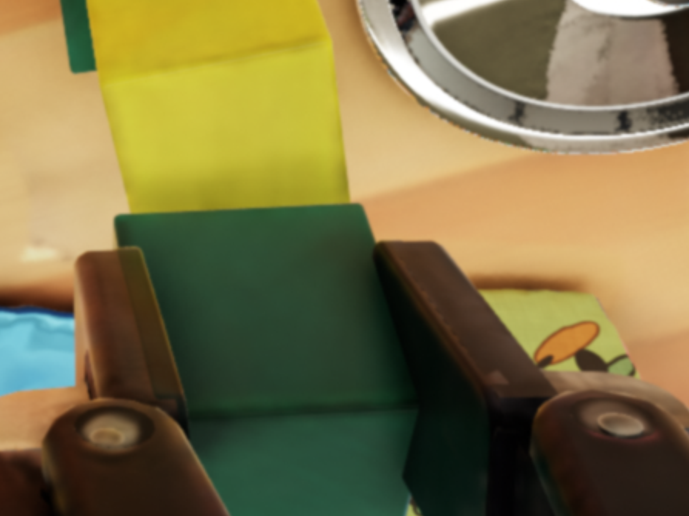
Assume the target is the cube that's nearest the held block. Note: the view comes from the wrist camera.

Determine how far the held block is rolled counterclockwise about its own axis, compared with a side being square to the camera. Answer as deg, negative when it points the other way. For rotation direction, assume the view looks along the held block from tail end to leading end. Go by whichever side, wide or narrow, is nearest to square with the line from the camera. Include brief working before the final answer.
Across its leading end, its midline runs from (110, 296) to (348, 284)
Square to the camera, that would run from (112, 313) to (348, 266)
So it's rolled about 13° clockwise
So: -13
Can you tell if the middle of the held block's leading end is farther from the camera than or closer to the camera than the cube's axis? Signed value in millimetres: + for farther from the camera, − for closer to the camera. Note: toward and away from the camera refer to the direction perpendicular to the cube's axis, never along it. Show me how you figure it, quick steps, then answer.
Leading end at (229, 290), cube at (231, 154)
Gap along the axis ≈ 16.2 mm
Pushed straight on, it lands at (208, 197)
Its miss has a component of 37.7 px farther from the camera
Scale that way ≈ 5.59 px/mm
Offset = 37.7 / 5.59 = 6.7 mm
So: 6.7
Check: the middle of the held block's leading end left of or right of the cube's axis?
left
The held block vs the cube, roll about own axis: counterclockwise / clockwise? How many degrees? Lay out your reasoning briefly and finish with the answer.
Across its leading end, its midline runs from (110, 296) to (348, 284)
Matched to the cube, that would run from (111, 310) to (349, 270)
So it's rolled about 10° clockwise
So: clockwise, 10°
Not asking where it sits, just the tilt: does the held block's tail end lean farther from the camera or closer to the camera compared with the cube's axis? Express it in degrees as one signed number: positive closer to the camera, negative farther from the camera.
0
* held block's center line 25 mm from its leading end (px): (269, 464)
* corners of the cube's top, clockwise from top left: (100, 82), (336, 39), (352, 220), (138, 256)
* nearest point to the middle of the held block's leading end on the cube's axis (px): (254, 246)
